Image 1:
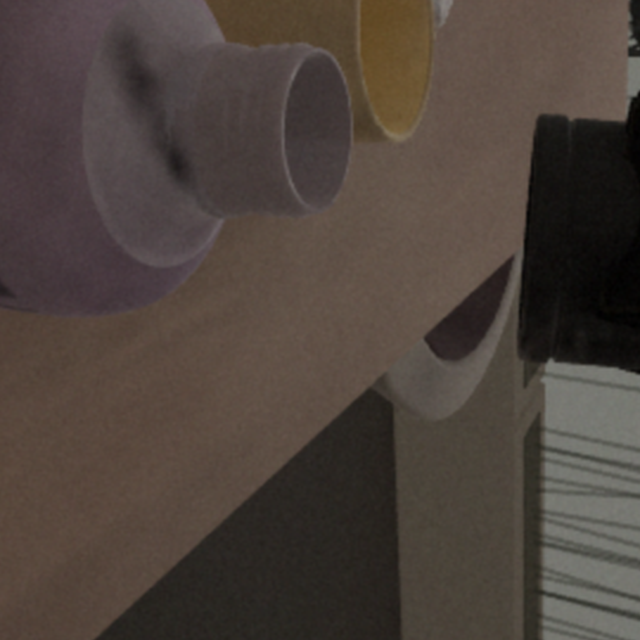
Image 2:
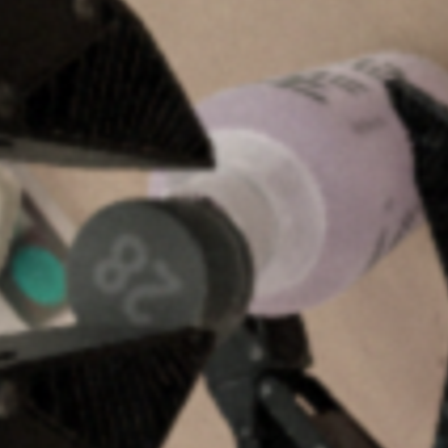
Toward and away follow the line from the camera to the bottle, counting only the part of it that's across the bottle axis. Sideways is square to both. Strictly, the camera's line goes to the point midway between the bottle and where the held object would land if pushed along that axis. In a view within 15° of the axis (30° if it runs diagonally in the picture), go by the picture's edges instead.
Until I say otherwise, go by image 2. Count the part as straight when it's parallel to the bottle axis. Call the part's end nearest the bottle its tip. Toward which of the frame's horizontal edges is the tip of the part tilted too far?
Toward the bottom edge
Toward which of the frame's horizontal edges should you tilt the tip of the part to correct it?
Toward the top edge
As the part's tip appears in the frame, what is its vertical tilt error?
Tip tilted down
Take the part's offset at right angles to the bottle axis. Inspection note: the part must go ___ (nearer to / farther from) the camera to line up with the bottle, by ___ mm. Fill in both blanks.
Farther from, 12.3 mm
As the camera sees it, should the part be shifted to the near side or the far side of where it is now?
the far side
